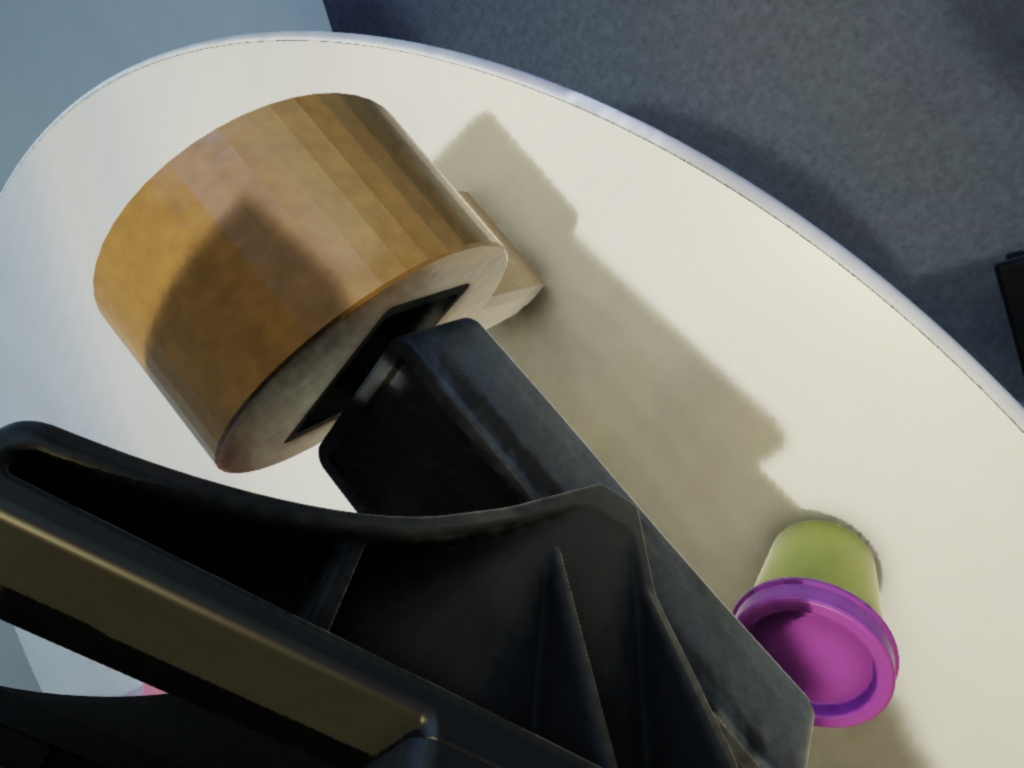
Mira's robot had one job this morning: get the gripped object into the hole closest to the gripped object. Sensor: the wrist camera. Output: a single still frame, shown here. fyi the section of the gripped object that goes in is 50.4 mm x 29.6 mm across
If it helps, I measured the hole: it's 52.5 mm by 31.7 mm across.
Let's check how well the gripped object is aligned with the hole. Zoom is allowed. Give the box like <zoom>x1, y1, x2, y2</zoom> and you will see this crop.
<zoom>210, 160, 550, 500</zoom>
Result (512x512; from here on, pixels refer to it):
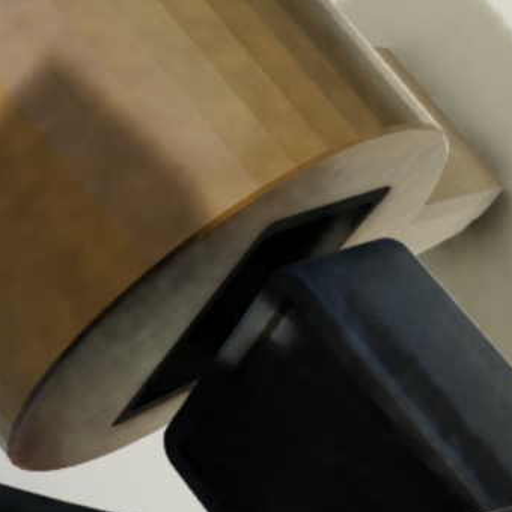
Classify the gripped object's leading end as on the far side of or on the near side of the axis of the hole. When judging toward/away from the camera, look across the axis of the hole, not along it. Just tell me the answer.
near side
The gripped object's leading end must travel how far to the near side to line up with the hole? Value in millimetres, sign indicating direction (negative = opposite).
-8.3
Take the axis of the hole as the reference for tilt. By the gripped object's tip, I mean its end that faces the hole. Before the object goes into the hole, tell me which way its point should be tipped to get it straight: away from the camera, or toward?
Toward
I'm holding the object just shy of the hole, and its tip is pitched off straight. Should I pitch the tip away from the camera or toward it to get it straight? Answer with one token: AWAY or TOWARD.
TOWARD
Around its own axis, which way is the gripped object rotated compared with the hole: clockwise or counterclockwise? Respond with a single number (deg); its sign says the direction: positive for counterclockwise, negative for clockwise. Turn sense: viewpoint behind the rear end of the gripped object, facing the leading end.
0
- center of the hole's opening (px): x=250, y=307
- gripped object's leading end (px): x=270, y=333
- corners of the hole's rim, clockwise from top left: x=265, y=236, x=377, y=199, x=240, y=359, x=126, y=413
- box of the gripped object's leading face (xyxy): [154, 229, 387, 436]
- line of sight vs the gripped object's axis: 72°
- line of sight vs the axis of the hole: 76°
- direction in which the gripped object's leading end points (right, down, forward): [-0.65, -0.74, 0.19]
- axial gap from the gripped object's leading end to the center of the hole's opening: 7.9 mm
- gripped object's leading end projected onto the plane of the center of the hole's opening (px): x=242, y=298
